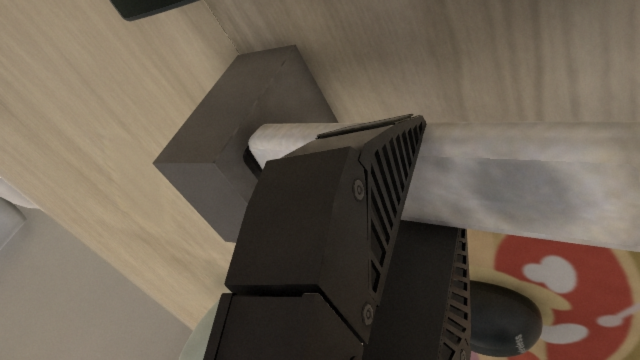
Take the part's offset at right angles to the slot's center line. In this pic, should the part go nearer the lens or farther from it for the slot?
Farther

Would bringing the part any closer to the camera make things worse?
Yes

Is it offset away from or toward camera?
Toward

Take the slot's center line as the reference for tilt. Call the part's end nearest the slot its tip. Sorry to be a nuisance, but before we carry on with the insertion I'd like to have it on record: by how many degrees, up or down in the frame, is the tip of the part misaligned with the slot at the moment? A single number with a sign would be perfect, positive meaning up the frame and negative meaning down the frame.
+2.9°

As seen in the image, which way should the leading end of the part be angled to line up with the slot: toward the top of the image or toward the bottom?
bottom

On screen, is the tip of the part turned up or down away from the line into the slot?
up

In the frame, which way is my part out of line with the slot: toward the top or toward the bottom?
top

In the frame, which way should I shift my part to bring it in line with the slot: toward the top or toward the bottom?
bottom

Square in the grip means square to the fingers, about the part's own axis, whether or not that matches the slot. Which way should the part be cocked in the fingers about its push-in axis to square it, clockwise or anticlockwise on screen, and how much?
anticlockwise, 4.7°

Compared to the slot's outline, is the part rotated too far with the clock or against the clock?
with

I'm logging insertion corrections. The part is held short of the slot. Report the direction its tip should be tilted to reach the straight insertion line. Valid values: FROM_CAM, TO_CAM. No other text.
TO_CAM

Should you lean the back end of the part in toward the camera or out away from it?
away

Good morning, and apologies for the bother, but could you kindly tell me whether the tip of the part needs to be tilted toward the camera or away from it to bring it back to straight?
Toward
